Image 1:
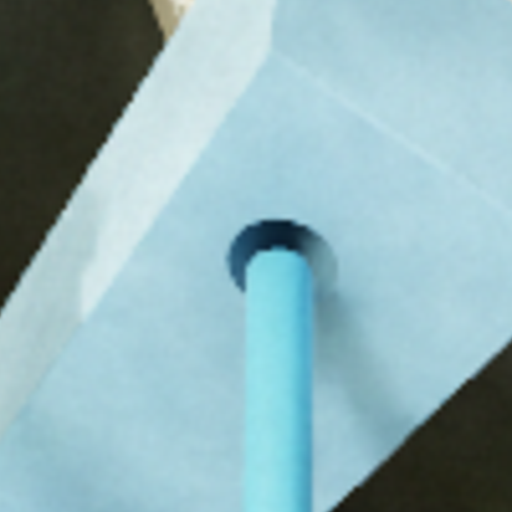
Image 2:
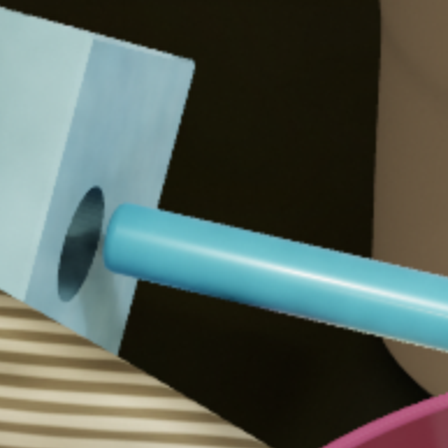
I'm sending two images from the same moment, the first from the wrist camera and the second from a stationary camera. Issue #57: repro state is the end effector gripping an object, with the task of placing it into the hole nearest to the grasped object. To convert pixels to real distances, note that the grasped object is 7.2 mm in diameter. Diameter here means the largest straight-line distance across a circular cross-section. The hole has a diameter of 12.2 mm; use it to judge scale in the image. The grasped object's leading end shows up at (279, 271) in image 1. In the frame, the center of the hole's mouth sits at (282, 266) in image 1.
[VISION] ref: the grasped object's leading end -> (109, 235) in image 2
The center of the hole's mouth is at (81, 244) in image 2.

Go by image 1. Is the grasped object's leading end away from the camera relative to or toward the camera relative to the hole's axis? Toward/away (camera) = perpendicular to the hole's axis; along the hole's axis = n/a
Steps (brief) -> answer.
Image 1: leading end at (279, 271), hole at (282, 266)
Image 2: leading end at (109, 235), hole at (81, 244)
Let g be the gap along the axis, d the offset away from image 1's camera, and s the offset to the right in image 1
s ≈ -0.3 mm
In image 1 it looks 0.5 mm out along the axis: 0.7 g + 0.71 d = 0.5
In image 2 it looks -1.7 mm across the axis (down is positive): 0.86 d - 0.52 s = -1.7
Solving: g = 2.9 mm, d = -2.2 mm
Answer: Toward
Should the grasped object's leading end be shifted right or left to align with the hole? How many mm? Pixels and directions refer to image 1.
Right, 0.3 mm
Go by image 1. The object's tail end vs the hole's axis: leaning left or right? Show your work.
Leading end at (279, 271)
20 mm back along its center line: (278, 423)
If it were straight, that would be at (261, 422)
The difference has a component of 17.2 px right
At about 9.75 px/mm, that's 17.2 / 9.75 = 1.8 mm
Its tail end leans asin(1.8 / 20) = 5° that way, so its leading end points left
Answer: Right
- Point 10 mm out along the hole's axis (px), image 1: (274, 339)
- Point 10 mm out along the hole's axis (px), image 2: (174, 271)
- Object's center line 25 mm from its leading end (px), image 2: (352, 292)
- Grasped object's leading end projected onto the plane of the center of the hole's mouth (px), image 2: (82, 227)
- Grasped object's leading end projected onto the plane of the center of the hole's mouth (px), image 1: (282, 249)
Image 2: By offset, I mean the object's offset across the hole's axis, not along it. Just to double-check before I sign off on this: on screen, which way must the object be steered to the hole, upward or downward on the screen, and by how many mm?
Downward, 1.7 mm
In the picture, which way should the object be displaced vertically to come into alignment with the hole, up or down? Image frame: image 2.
Down
